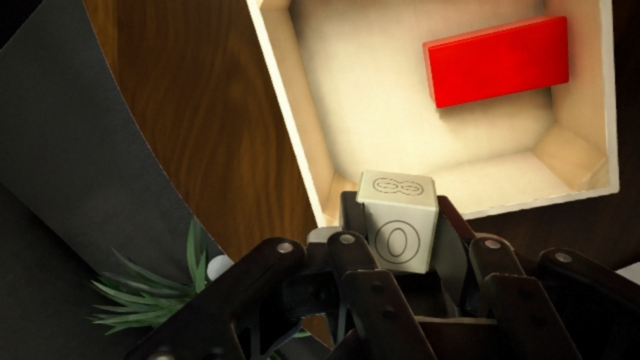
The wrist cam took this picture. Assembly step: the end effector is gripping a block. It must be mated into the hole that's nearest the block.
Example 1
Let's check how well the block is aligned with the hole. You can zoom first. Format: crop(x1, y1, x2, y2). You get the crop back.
crop(260, 110, 510, 360)
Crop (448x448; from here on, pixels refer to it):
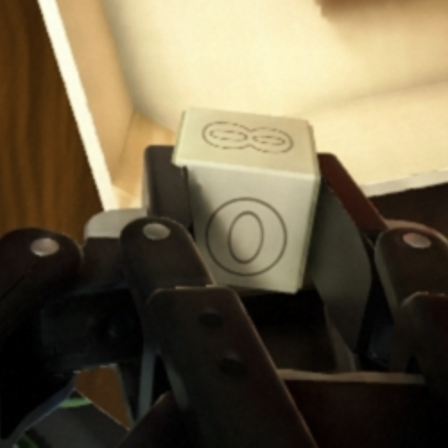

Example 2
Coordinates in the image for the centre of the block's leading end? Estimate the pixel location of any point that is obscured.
(232, 250)

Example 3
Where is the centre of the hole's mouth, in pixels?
(259, 332)

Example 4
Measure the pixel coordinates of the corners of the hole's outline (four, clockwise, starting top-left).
(191, 301), (321, 288), (341, 370), (189, 383)

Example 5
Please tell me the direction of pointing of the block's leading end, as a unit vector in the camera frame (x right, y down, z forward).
[-0.05, 0.90, 0.43]

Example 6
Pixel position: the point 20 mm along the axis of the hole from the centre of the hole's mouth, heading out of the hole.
(248, 263)

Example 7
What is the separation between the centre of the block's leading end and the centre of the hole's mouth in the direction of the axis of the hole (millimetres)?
24

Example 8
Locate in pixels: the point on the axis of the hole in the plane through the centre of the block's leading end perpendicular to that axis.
(245, 249)

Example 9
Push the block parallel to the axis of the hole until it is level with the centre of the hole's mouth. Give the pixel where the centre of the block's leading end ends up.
(246, 333)

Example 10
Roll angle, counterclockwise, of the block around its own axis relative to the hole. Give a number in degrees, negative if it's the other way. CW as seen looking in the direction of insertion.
-2.7

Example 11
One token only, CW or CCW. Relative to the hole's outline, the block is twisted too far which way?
CW

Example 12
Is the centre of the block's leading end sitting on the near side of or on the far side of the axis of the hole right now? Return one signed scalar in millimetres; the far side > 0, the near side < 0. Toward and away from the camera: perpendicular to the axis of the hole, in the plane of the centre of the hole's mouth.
1

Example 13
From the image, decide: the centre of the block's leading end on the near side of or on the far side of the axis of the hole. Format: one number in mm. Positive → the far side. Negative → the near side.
1

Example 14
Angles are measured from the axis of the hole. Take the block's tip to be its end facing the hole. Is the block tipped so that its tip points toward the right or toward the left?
Its tip points toward the left.

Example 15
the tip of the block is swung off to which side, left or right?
left

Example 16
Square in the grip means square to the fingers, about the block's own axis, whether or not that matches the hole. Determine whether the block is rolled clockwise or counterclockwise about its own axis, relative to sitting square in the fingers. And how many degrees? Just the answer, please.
9.7 degrees clockwise

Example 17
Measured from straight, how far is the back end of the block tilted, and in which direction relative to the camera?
4.0°, toward the camera

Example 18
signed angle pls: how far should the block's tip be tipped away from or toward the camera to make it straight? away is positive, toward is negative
-4.0°

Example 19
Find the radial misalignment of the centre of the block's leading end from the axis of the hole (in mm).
3
